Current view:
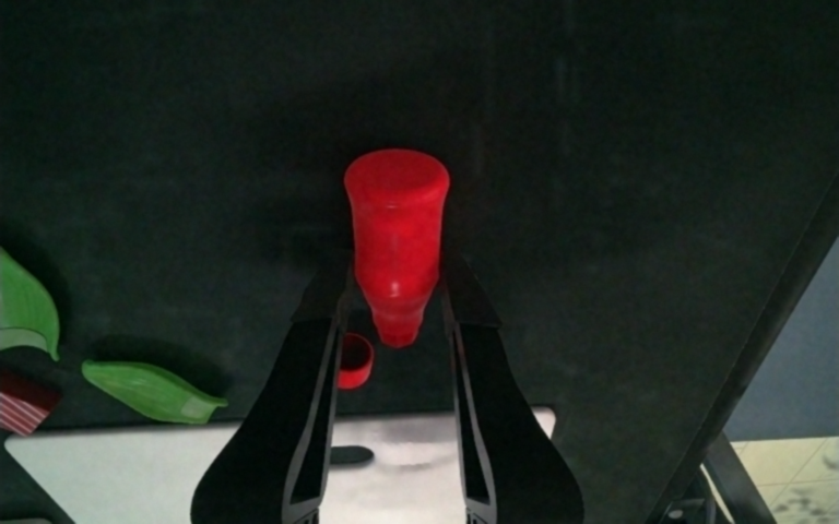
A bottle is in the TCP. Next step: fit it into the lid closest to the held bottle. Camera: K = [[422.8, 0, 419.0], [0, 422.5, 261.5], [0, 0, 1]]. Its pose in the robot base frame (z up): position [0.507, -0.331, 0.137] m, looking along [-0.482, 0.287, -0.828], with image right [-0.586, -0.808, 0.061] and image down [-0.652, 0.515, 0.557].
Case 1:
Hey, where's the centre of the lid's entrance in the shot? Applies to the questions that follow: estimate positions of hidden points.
(349, 351)
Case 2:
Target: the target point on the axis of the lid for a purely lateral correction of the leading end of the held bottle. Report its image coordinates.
(352, 327)
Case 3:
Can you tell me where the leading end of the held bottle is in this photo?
(397, 332)
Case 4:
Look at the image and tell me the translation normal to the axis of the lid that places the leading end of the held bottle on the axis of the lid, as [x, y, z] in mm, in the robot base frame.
[13.0, 12.1, 0.1]
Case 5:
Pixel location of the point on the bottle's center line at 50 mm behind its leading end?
(397, 229)
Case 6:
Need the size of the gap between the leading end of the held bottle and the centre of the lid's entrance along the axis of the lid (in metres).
0.0154 m
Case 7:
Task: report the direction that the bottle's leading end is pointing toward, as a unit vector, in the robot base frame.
[-0.79, 0.60, -0.11]
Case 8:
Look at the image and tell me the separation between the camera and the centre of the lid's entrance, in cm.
18.0 cm
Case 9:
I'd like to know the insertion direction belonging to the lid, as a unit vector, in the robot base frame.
[-0.68, 0.73, -0.12]
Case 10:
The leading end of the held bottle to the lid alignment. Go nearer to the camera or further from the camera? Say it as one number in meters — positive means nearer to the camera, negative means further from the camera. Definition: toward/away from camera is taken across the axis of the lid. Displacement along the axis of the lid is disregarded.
+0.0021
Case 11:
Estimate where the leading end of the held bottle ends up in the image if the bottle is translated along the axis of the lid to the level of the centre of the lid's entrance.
(391, 355)
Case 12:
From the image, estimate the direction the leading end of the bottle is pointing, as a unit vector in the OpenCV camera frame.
[-0.03, 0.76, 0.65]
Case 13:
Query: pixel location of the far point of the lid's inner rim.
(353, 335)
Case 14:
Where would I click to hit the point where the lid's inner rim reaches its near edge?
(344, 369)
